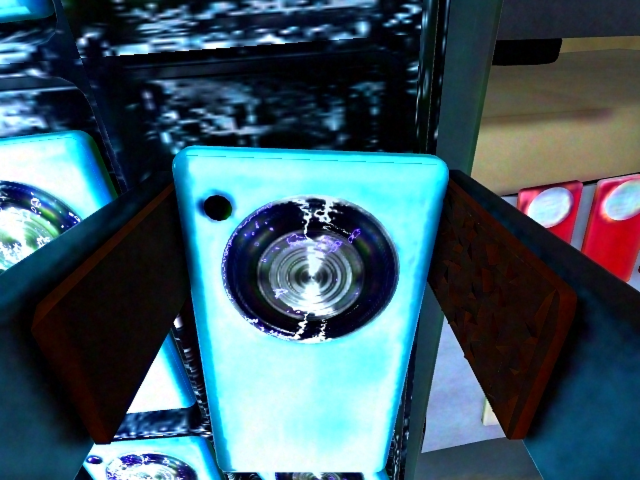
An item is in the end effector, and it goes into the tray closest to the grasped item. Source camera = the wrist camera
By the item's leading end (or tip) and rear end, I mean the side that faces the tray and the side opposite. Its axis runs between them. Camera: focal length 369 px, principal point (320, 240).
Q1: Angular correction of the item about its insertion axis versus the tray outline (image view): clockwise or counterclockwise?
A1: counterclockwise
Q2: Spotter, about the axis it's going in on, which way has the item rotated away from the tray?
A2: Clockwise
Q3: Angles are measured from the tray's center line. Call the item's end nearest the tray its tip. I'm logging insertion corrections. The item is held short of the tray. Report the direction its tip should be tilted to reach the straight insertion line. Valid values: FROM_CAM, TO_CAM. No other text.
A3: TO_CAM
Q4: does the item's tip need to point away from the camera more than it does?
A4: no
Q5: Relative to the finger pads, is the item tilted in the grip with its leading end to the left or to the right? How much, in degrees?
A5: 0°
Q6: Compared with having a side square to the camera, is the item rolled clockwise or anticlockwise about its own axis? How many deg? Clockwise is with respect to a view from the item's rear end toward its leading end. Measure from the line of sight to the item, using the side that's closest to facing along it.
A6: clockwise, 1°
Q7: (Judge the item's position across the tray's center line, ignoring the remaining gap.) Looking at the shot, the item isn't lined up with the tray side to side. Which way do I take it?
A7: Left
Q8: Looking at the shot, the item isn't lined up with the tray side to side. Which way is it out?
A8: Right
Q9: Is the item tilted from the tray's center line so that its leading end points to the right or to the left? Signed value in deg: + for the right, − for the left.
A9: +1
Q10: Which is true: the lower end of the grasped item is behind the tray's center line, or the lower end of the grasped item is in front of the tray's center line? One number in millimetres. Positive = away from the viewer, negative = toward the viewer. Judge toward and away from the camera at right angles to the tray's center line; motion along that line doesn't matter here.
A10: +6
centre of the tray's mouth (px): (285, 292)
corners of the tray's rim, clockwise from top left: (91, 69), (412, 45), (392, 415), (214, 428)
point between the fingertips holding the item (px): (310, 225)
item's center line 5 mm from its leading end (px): (306, 353)
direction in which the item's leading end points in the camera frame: [-0.02, -0.48, 0.88]
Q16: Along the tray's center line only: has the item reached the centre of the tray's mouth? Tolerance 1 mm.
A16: no
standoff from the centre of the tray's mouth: 14 mm
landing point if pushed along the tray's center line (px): (306, 306)
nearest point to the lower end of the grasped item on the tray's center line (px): (282, 324)
